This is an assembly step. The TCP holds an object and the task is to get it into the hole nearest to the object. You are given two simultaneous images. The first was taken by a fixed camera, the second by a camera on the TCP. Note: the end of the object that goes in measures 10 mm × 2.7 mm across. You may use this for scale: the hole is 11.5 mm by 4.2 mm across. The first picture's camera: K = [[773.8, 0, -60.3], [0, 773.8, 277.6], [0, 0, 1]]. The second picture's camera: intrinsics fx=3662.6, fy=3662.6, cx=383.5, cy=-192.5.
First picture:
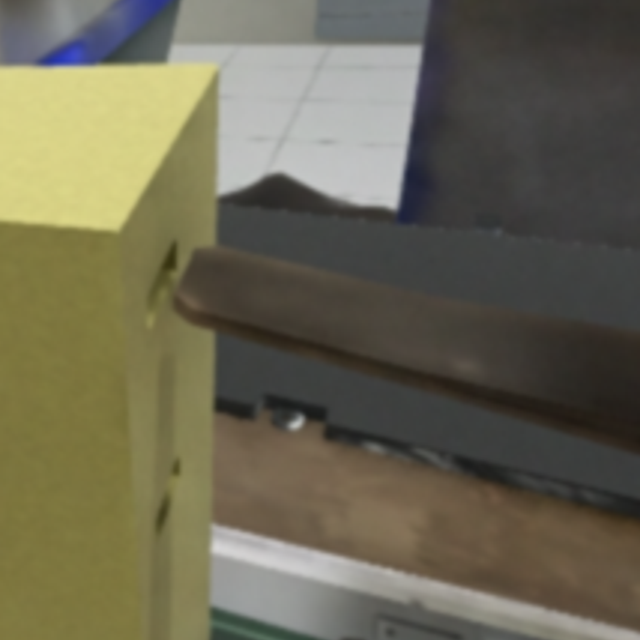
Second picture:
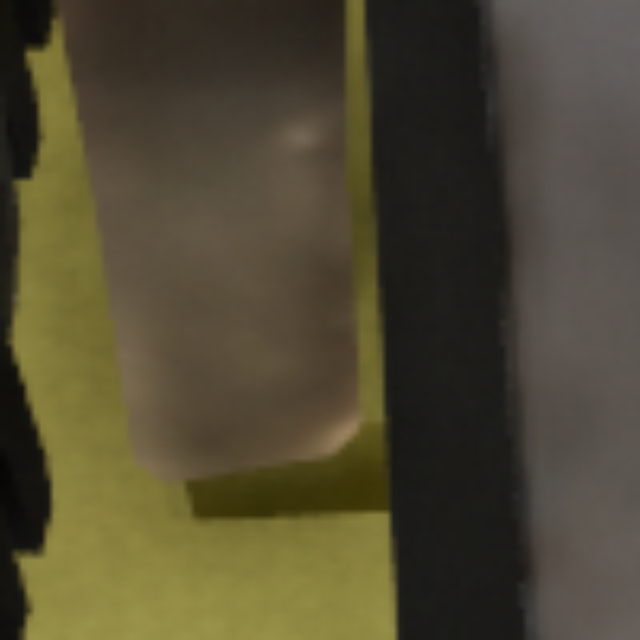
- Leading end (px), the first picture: (182, 278)
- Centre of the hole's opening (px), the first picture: (162, 283)
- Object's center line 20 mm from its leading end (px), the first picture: (404, 330)
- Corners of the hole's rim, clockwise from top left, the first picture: (176, 236), (176, 271), (148, 333), (146, 296)
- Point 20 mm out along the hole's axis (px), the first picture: (391, 309)
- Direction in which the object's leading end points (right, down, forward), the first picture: [-0.86, -0.24, 0.44]
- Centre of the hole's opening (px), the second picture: (299, 470)
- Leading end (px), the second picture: (246, 448)
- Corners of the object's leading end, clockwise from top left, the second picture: (139, 442), (344, 408), (353, 453), (146, 488)
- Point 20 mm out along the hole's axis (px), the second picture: (258, 284)
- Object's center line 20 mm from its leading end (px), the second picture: (223, 204)
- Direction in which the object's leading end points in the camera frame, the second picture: [0.02, 0.62, 0.79]
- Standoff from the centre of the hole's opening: 1.5 mm
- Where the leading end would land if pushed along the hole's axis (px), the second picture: (249, 460)
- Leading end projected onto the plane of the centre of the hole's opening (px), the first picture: (168, 276)
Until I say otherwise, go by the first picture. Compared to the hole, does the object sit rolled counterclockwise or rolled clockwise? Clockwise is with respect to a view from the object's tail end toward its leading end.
Counterclockwise
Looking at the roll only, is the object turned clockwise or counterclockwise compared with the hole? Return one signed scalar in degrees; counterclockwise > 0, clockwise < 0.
9
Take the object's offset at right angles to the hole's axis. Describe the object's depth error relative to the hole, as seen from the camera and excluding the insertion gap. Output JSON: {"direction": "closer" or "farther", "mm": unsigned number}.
{"direction": "farther", "mm": 2.1}
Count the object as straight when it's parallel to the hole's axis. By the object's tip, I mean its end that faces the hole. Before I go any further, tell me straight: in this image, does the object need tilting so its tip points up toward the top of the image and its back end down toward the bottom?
No
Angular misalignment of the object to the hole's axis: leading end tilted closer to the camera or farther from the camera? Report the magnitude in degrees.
2° closer
